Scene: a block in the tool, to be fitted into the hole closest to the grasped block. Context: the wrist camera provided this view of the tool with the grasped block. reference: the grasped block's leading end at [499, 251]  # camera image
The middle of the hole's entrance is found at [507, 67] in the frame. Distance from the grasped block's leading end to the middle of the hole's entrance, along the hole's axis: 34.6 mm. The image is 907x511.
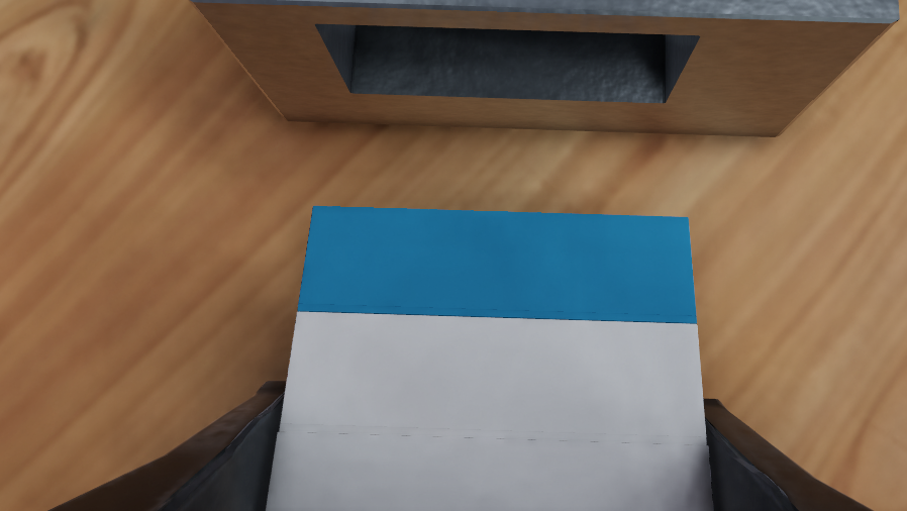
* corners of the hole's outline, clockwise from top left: [314, 23], [700, 35], [665, 103], [350, 93]
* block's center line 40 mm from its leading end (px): [492, 472]
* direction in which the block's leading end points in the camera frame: [0.03, -0.89, 0.46]
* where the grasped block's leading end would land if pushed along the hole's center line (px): [506, 75]
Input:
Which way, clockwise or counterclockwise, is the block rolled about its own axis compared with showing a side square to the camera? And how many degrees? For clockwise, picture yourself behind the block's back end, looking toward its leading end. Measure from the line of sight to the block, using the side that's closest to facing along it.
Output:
counterclockwise, 1 deg
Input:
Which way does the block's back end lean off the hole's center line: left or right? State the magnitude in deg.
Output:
0 deg
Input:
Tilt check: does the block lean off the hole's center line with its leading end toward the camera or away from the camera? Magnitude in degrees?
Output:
away, 16 deg
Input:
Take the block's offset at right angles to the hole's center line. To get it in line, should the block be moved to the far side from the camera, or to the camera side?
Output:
To the camera side, 4.2 mm.
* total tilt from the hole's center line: 16 deg
